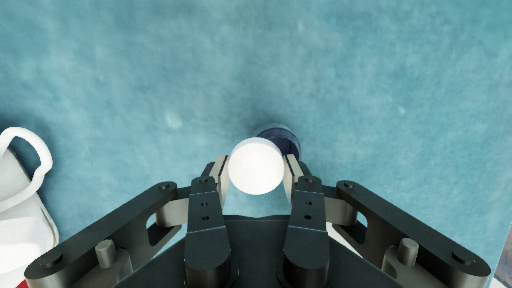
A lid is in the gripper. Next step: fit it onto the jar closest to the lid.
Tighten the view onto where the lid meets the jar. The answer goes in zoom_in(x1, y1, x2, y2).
zoom_in(190, 70, 350, 230)
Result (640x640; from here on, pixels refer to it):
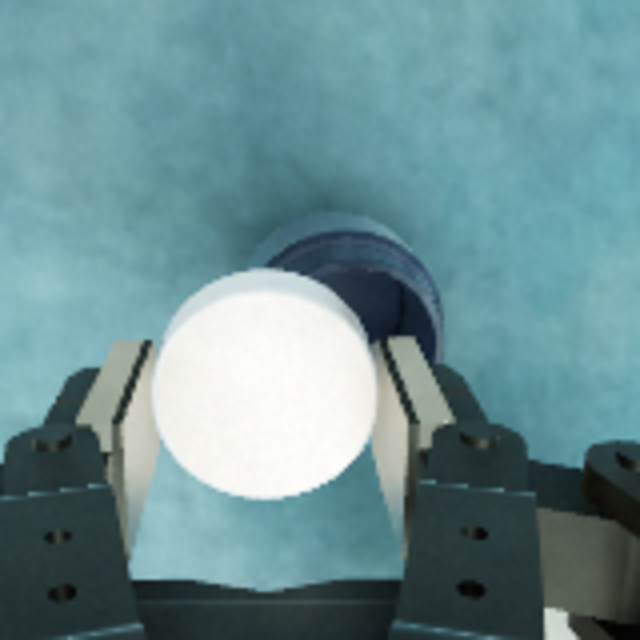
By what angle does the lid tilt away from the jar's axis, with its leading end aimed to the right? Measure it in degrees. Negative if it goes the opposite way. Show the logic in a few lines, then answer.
Leading end at [265, 371]
10 mm back along its center line: [265, 394]
If it were straight, that would be at [269, 393]
The difference has a component of 4.2 px to the left
At about 5.66 px/mm, that's 4.2 / 5.66 = 0.7 mm
Its tail end leans asin(0.7 / 10) = 4° that way, so its leading end points to the right
So: 4
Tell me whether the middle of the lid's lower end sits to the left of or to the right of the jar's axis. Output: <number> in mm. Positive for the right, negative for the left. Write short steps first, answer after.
Leading end at [265, 371], jar at [352, 350]
Gap along the axis ≈ 2.2 mm
Pushed straight on, it lands at [264, 367]
Its miss has a component of 88.9 px to the left
Scale that way ≈ 5.27 px/mm
Offset = 88.9 / 5.27 = 16.9 mm
So: -16.9
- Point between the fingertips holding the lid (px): [265, 401]
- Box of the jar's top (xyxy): [258, 259, 445, 435]
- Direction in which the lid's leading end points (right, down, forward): [0.00, -0.31, 0.95]
